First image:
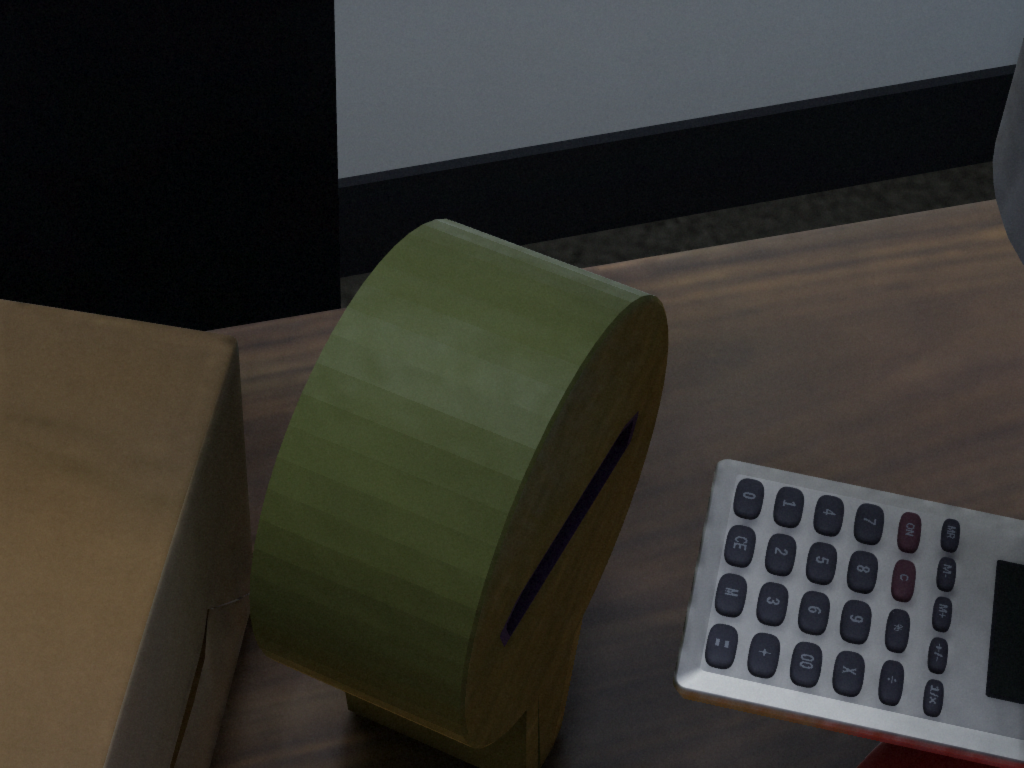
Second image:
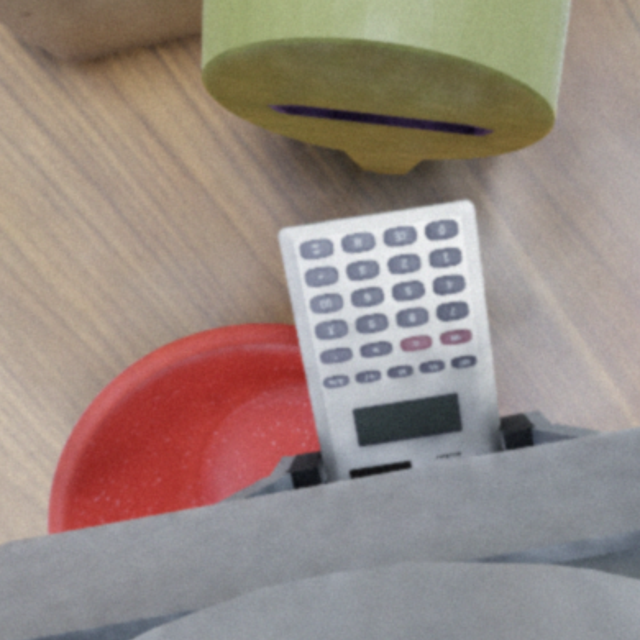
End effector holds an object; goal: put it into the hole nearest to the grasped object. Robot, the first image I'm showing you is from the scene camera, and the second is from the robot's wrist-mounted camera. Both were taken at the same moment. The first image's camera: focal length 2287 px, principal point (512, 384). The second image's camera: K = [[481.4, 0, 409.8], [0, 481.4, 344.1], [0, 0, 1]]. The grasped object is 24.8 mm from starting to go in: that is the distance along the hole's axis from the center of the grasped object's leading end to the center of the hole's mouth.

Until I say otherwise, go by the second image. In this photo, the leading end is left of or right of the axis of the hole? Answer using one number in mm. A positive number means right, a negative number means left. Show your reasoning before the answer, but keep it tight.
Leading end at (375, 213), hole at (382, 120)
Gap along the axis ≈ 24.8 mm
Pushed straight in, it lands at (382, 120)
Its miss has a component of 0.2 px right
Scale that way ≈ 3.7 px/mm
Offset = 0.2 / 3.7 = 0.1 mm
=> 0.1

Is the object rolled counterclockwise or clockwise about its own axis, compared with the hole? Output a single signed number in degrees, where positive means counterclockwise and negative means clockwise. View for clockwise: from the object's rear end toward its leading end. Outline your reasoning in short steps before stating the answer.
Across its leading end, its midline runs from (278, 228) to (471, 198)
Matched to the hole, that would run from (278, 228) to (471, 198)
So it's rolled about 0°
=> 0

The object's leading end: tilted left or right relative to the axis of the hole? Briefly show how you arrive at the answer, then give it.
Leading end at (375, 213)
50 mm back along its center line: (402, 384)
If it were straight, that would be at (361, 386)
The difference has a component of 41.0 px right
At about 3.36 px/mm, that's 41.0 / 3.36 = 12.2 mm
Its rear end leans asin(12.2 / 50) = 14° that way, so its leading end points left
=> left

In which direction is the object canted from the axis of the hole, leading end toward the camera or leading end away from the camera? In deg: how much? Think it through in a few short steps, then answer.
If it were straight, the object would be seen about 84° from end-on
It's seen about 85° from end-on
Its rear end leans 85 - 84 = 1° away from the camera, so its leading end points toward the camera
=> 1° toward

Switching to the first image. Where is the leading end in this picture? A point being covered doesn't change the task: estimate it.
(694, 572)

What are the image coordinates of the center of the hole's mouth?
(572, 523)

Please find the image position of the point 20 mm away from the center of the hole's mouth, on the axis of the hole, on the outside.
(670, 563)

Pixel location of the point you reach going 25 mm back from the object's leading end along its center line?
(828, 601)

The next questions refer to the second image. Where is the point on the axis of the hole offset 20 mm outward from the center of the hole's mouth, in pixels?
(376, 196)

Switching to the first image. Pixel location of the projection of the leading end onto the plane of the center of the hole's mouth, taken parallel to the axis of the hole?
(572, 523)
